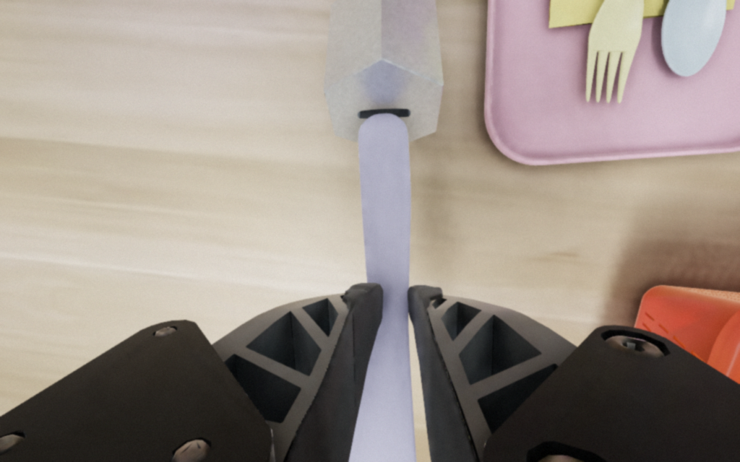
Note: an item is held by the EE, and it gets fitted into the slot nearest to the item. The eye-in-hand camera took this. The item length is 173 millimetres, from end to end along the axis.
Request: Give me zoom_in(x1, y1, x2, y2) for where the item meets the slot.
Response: zoom_in(240, 60, 480, 300)
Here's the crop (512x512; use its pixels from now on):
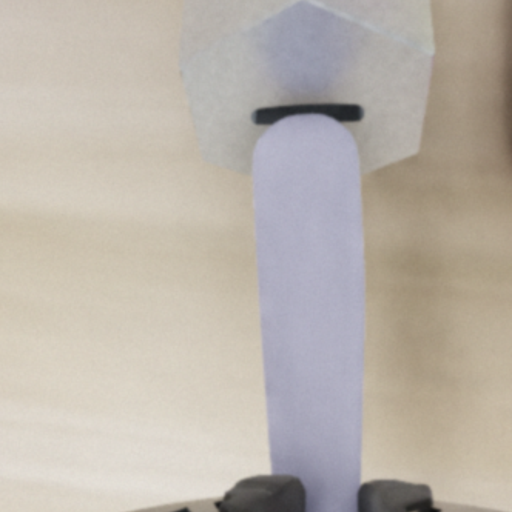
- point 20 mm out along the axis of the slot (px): (307, 198)
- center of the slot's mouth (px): (307, 114)
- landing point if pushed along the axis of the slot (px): (306, 104)
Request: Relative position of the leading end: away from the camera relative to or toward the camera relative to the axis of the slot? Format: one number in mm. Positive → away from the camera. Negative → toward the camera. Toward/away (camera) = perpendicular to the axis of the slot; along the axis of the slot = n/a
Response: -2
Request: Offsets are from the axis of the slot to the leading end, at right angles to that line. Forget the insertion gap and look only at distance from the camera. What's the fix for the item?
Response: Move it away from the camera.
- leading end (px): (306, 116)
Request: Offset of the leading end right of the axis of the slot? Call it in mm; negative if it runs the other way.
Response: 0
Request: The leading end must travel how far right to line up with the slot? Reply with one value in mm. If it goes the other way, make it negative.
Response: 0
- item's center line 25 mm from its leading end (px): (306, 226)
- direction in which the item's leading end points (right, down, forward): [0.01, -0.92, 0.39]
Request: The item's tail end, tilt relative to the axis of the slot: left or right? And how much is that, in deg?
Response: 0 deg
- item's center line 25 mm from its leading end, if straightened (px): (306, 226)
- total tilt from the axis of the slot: 0 deg
